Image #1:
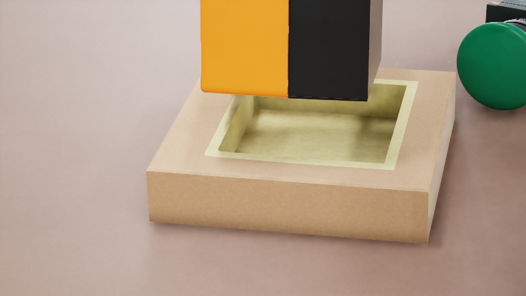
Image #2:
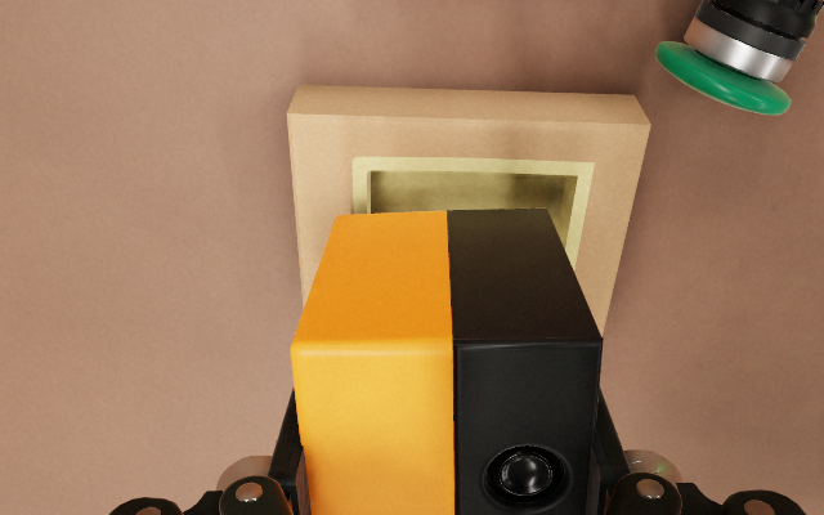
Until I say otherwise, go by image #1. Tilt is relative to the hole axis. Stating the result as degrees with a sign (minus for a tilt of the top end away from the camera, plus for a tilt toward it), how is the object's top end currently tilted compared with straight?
-11°
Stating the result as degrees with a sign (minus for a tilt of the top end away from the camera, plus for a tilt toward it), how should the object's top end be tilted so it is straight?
+11°
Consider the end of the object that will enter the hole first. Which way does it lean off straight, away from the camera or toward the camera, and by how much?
Toward the camera, 11°
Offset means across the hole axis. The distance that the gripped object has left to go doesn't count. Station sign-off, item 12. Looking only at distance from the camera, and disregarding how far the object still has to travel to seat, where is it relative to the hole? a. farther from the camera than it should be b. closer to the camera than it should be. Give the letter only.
b
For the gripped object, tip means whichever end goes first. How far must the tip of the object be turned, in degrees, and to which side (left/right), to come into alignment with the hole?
2 degrees, right
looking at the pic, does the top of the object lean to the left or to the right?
right
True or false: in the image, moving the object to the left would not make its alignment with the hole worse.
False
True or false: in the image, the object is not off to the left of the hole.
False
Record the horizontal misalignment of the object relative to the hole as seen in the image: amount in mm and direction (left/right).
8.0 mm left
